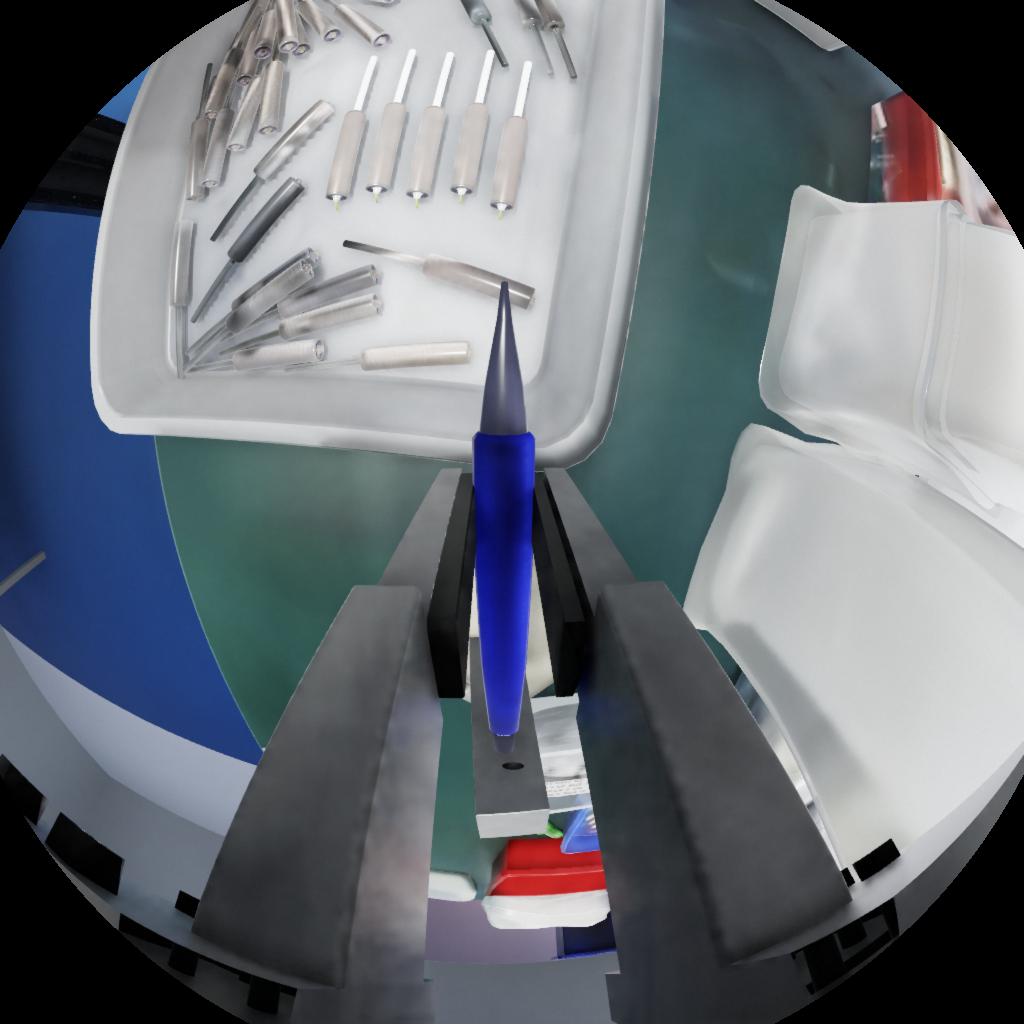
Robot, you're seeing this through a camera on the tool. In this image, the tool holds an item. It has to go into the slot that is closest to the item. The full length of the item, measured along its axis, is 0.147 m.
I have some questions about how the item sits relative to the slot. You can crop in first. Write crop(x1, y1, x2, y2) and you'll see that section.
crop(470, 710, 570, 810)
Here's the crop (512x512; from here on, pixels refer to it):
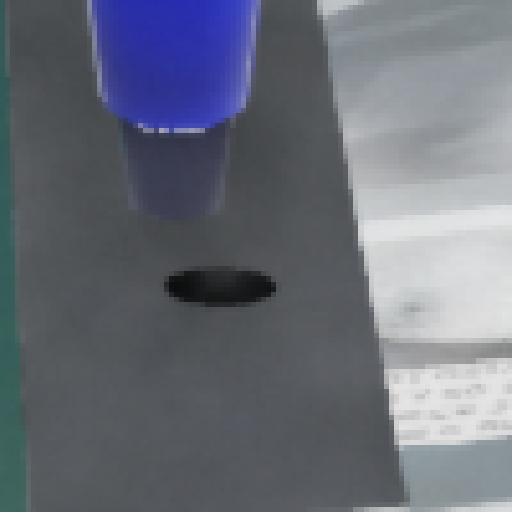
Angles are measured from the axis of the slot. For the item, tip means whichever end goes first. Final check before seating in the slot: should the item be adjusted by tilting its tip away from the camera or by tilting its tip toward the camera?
It should be adjusted by tilting its tip 7° toward the camera.
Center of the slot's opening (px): (220, 286)
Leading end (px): (175, 214)
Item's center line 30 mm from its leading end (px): (174, 29)
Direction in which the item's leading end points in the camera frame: [-0.01, 0.85, 0.52]
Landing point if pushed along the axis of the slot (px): (177, 281)
